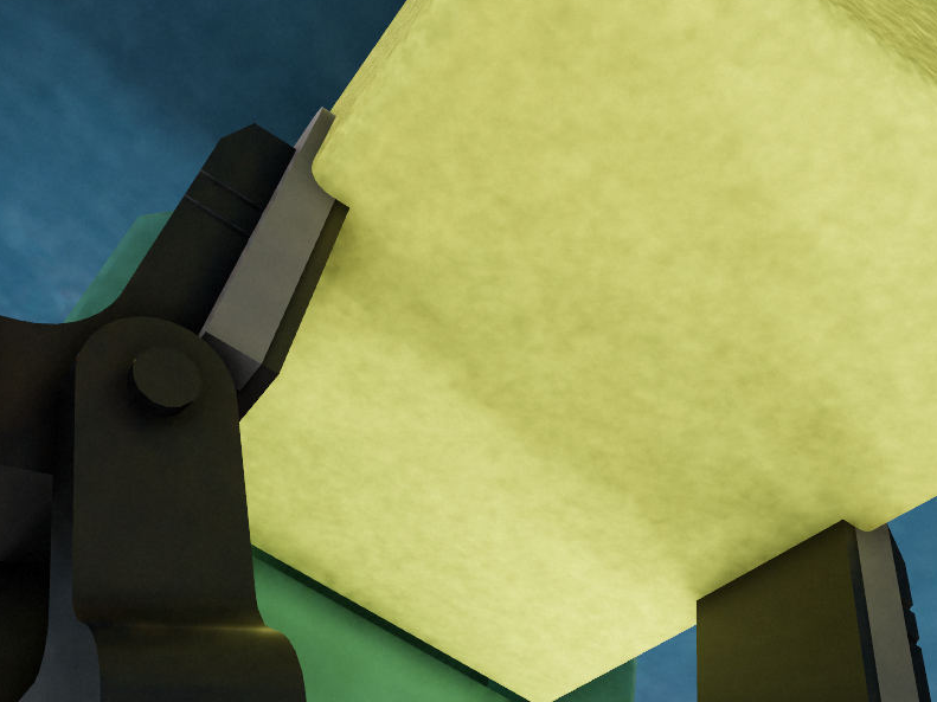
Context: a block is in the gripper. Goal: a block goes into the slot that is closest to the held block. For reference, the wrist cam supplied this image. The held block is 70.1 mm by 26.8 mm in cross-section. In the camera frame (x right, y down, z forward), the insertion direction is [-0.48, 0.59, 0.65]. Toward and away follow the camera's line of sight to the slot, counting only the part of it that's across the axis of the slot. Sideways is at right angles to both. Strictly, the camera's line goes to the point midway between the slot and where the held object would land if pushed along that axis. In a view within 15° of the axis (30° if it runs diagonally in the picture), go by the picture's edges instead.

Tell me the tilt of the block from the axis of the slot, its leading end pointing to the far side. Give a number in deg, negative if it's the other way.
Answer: -0.6

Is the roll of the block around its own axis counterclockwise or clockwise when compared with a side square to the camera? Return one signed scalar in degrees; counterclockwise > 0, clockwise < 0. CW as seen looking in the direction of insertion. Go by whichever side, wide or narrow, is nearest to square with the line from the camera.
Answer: 24.8

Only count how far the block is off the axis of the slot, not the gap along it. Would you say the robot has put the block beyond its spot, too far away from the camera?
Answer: No
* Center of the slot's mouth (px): (359, 515)
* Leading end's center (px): (354, 517)
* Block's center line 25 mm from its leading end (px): (448, 433)
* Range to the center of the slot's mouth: 15.9 cm
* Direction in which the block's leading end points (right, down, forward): [-0.49, 0.59, 0.64]
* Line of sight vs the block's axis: 39.4°
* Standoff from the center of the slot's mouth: 1.6 mm
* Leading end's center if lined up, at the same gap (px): (365, 510)
